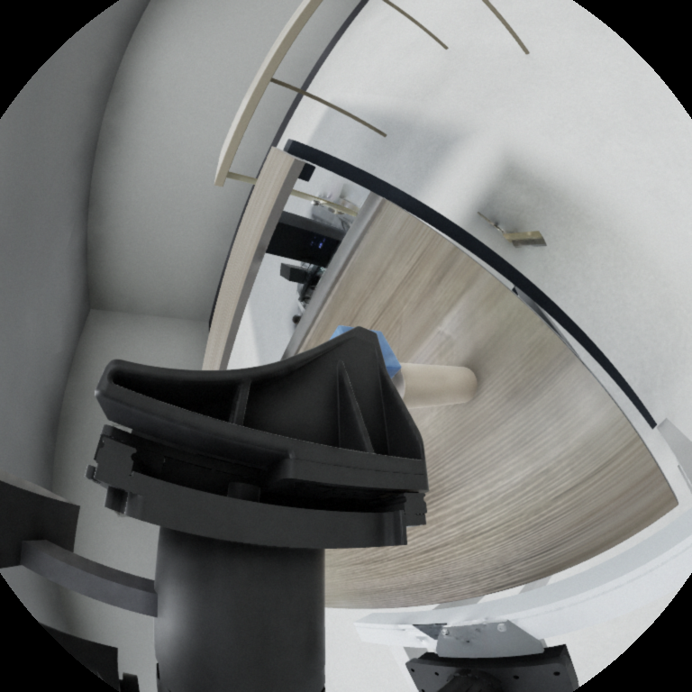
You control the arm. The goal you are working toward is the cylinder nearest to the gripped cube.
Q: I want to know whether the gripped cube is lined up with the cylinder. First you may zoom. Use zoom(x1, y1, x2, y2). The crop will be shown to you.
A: zoom(320, 310, 470, 460)
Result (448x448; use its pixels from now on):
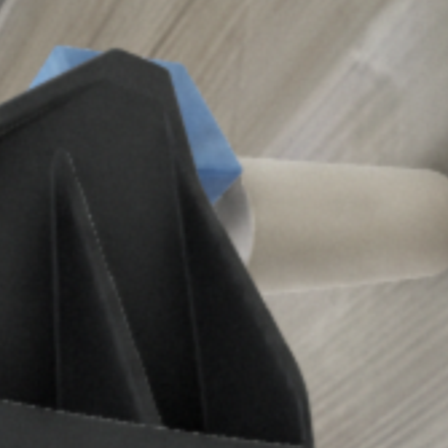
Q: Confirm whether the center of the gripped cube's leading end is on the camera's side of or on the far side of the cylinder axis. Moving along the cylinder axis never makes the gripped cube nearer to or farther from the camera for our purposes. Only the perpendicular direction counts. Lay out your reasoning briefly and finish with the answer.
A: Leading end at (170, 164), cylinder at (198, 227)
Gap along the axis ≈ 11.4 mm
Pushed straight on, it lands at (212, 167)
Its miss has a component of 11.9 px towards the camera
Scale that way ≈ 3.44 px/mm
Offset = 11.9 / 3.44 = 3.5 mm
Answer: camera's side
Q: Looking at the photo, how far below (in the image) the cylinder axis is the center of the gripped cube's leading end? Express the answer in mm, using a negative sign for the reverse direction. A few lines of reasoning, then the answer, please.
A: Leading end at (170, 164), cylinder at (198, 227)
Gap along the axis ≈ 11.4 mm
Pushed straight on, it lands at (212, 167)
Its miss has a component of 61.2 px up in the image
Scale that way ≈ 4.93 px/mm
Offset = 61.2 / 4.93 = 12.4 mm
Answer: -12.4
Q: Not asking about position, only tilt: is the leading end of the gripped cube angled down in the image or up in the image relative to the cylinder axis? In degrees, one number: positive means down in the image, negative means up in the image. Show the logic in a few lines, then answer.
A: Leading end at (170, 164)
10 mm back along its center line: (129, 162)
If it were straight, that would be at (130, 162)
The difference has a component of 0.3 px down in the image
At about 5.4 px/mm, that's 0.3 / 5.4 = 0.1 mm
Its rear end leans asin(0.1 / 10) = 1° that way, so its leading end points up in the image
Answer: -1
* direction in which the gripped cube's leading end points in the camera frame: [0.82, 0.08, 0.57]
